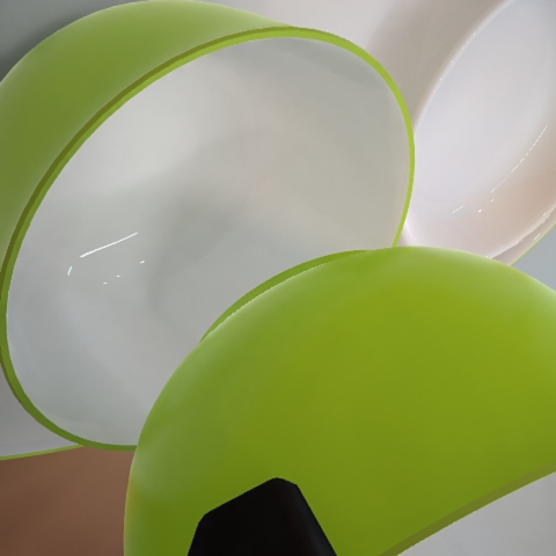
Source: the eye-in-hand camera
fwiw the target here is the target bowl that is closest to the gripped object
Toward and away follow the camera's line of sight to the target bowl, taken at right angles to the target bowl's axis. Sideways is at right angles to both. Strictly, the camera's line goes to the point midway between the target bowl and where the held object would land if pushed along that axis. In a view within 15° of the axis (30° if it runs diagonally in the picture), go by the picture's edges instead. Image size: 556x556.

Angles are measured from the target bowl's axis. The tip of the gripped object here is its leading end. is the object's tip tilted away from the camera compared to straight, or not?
yes
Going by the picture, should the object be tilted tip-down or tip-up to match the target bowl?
tip-down
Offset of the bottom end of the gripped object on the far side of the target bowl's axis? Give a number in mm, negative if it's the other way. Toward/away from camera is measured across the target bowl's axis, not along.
6.1
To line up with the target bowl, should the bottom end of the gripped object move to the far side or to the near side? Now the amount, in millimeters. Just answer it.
6.1 mm to the near side
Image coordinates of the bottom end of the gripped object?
(315, 348)
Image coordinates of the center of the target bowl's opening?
(243, 263)
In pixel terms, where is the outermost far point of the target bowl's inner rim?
(329, 343)
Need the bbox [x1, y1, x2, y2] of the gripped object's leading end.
[184, 249, 432, 431]
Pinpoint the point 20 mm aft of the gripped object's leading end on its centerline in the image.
(353, 418)
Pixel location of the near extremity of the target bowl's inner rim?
(99, 127)
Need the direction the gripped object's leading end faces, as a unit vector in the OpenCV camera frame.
[-0.44, -0.69, 0.57]
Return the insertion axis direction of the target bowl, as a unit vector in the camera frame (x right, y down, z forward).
[-0.66, -0.53, 0.52]
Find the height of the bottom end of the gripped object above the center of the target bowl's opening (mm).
27.0
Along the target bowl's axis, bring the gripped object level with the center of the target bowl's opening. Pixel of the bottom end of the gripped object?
(246, 283)
